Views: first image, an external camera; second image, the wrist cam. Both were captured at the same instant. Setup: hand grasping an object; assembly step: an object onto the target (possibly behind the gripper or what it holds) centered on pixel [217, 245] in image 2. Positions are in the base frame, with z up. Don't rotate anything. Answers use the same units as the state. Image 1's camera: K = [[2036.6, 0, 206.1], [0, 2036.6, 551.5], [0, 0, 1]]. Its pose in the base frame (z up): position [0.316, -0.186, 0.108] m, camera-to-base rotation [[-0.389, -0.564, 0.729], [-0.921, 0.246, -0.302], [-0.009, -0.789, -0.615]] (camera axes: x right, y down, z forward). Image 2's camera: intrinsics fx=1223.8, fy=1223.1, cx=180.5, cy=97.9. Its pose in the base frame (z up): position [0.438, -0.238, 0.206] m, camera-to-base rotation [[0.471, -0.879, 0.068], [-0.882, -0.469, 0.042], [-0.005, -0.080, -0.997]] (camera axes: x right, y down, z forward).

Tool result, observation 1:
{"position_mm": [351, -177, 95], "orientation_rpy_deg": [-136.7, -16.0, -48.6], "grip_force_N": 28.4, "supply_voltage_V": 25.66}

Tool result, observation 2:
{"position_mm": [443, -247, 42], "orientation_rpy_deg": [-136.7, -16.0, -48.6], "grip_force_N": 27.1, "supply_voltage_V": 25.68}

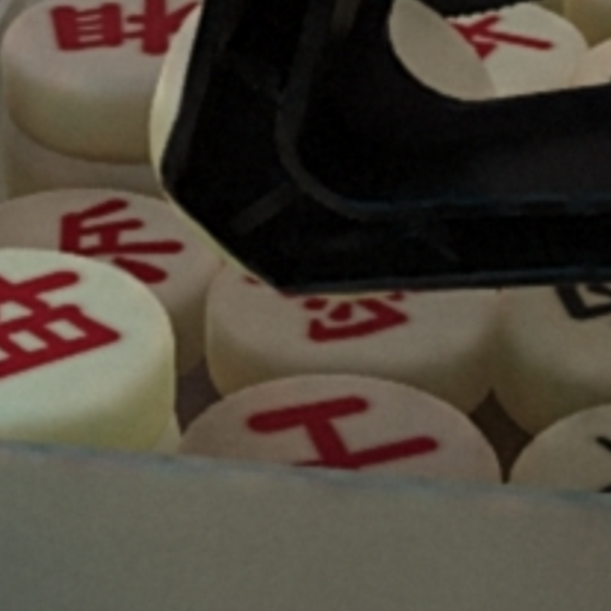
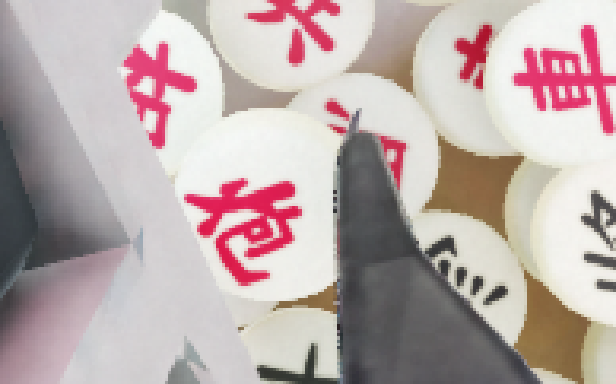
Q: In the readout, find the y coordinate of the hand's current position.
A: -247
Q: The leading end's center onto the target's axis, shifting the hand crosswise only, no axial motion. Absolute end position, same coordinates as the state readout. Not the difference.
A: [432, -244, 42]
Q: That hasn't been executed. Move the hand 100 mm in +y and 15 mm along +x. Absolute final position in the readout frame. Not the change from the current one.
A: [458, -147, 42]
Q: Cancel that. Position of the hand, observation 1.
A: [351, -177, 95]
